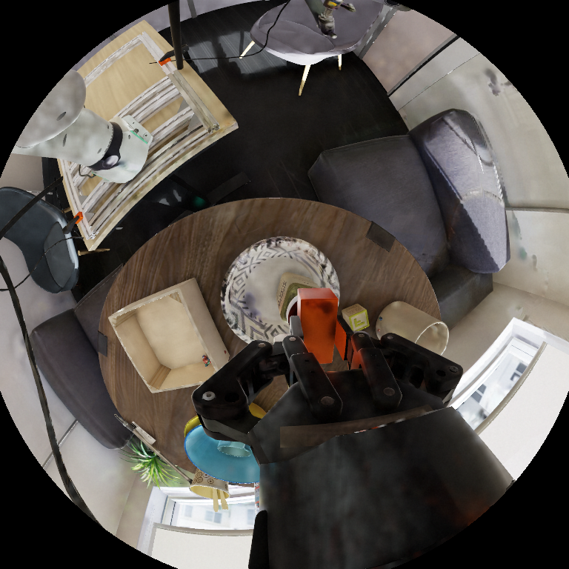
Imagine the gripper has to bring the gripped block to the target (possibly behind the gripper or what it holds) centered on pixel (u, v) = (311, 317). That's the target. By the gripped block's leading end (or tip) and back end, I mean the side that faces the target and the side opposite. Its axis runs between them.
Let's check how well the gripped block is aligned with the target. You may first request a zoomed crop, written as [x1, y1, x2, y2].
[270, 270, 370, 370]
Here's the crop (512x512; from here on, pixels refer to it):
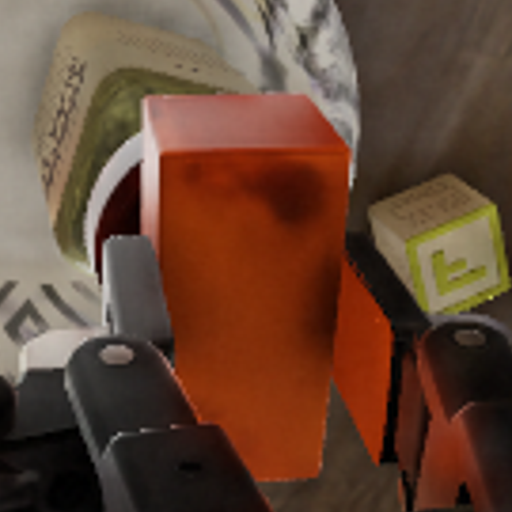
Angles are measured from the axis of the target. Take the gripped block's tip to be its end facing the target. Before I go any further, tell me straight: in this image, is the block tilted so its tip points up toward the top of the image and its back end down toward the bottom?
Yes
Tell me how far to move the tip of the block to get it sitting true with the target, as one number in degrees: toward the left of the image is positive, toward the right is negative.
5°
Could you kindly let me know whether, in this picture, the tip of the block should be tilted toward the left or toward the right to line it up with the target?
The tip should be tilted toward the left.
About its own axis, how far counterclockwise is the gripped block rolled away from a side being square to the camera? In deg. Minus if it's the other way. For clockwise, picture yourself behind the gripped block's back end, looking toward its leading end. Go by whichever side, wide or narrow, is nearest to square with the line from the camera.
-19
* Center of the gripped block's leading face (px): [220, 252]
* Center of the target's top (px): [213, 246]
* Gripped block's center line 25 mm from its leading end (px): [243, 319]
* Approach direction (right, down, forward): [-0.11, -0.22, 0.97]
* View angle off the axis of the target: 26 deg
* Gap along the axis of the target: 3.0 mm
